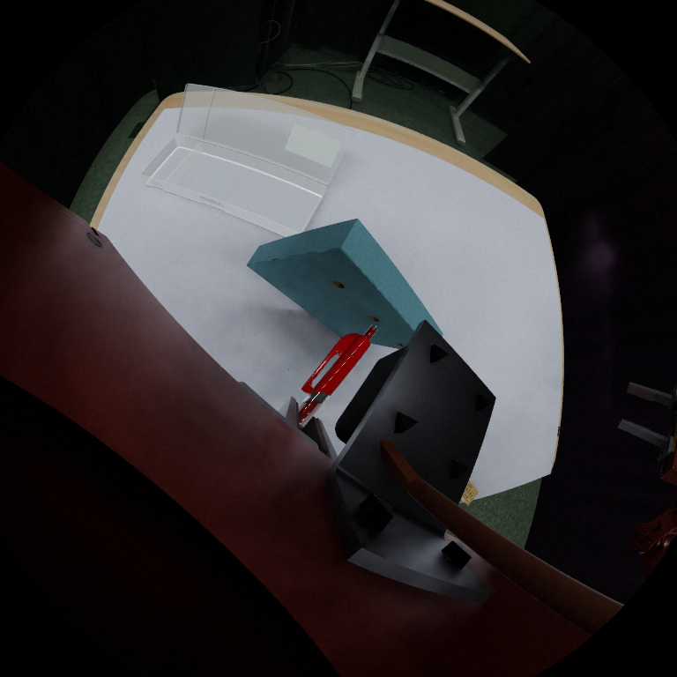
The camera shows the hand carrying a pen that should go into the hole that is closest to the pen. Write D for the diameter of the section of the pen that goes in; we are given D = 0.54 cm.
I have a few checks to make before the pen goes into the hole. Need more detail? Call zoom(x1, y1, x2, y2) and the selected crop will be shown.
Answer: zoom(330, 280, 430, 380)
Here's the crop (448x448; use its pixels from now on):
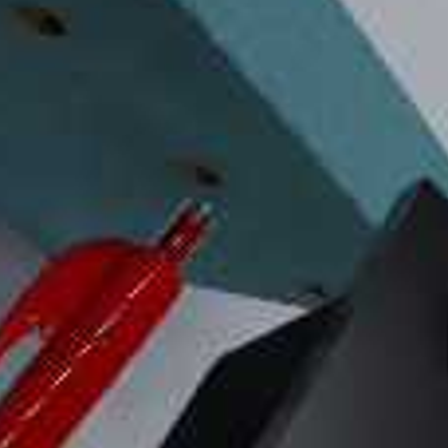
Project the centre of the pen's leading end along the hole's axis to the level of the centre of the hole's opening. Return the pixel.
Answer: (216, 179)
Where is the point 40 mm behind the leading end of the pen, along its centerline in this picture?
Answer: (34, 419)
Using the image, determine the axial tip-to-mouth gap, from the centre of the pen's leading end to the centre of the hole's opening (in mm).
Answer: 5 mm
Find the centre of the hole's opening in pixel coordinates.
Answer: (197, 173)
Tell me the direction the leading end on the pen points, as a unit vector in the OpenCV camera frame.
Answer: [0.62, -0.73, 0.30]
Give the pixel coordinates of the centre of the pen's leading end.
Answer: (204, 206)
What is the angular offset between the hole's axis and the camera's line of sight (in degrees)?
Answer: 70.3 degrees
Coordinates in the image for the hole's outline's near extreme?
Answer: (200, 166)
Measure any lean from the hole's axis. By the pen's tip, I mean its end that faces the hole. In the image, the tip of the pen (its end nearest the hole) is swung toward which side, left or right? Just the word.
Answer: right
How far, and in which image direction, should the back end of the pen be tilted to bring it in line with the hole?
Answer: 13.4° to the right
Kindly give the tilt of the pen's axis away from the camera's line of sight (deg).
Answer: 65.3 degrees
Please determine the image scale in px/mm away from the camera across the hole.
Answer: 2.3
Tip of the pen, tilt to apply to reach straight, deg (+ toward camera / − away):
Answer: 6.8°
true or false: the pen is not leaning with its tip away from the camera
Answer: false
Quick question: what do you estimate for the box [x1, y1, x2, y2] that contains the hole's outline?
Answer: [176, 161, 219, 185]
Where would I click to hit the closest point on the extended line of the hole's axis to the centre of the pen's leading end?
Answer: (185, 200)
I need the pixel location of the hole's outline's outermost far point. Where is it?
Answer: (194, 181)
